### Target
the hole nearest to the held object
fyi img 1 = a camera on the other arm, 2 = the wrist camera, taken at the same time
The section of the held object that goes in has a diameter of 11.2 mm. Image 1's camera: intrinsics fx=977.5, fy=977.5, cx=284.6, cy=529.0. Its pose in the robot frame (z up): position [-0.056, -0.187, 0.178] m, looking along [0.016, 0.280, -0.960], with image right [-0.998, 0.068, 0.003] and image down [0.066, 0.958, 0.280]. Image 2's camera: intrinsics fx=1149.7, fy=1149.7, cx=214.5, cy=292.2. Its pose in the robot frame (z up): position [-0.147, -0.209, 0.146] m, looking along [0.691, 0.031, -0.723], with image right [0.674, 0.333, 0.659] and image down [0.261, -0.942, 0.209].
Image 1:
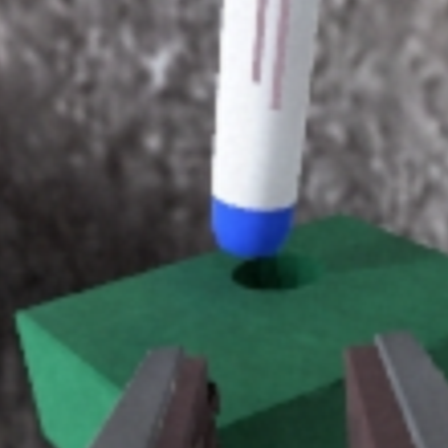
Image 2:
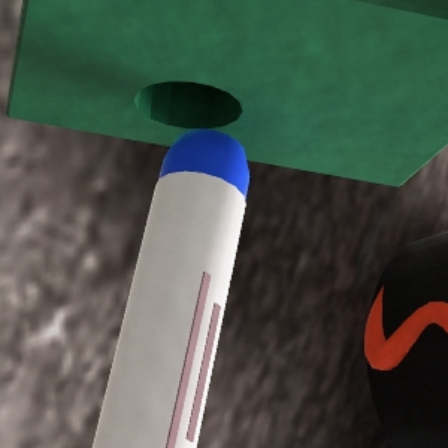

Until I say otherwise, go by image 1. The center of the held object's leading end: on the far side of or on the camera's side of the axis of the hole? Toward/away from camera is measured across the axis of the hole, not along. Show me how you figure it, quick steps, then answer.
Image 1: leading end at (248, 256), hole at (278, 271)
Image 2: leading end at (213, 136), hole at (188, 106)
Let g be the gap along the axis, d the offset away from image 1's camera, and s the offset to the right in image 1
s ≈ -4.0 mm
In image 1 it looks 2.3 mm out along the axis: 0.93 g + 0.37 d + 0.01 s = 2.3
In image 2 it looks 3.6 mm across the axis (right is positive): -0.67 d - 0.74 s = 3.6
Solving: g = 2.9 mm, d = -1.0 mm
Answer: camera's side
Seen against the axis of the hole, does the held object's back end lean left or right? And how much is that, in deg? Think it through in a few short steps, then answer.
Leading end at (248, 256)
20 mm back along its center line: (262, 106)
If it were straight, that would be at (235, 105)
The difference has a component of 26.8 px right
At about 7.84 px/mm, that's 26.8 / 7.84 = 3.4 mm
Its back end leans asin(3.4 / 20) = 10° that way, so its leading end points left
Answer: right, 10°
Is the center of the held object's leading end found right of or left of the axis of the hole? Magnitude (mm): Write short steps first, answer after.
Leading end at (248, 256), hole at (278, 271)
Gap along the axis ≈ 2.9 mm
Pushed straight in, it lands at (250, 276)
Its miss has a component of 28.1 px left
Scale that way ≈ 7.04 px/mm
Offset = 28.1 / 7.04 = 4.0 mm
Answer: left, 4.0 mm
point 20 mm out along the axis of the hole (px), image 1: (267, 124)
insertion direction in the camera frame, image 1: [0.06, 0.80, 0.59]
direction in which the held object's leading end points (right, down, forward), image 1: [-0.11, 0.79, 0.60]
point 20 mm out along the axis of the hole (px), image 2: (173, 257)
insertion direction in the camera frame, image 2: [0.09, -0.96, 0.28]
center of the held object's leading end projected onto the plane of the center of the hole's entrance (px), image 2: (215, 115)
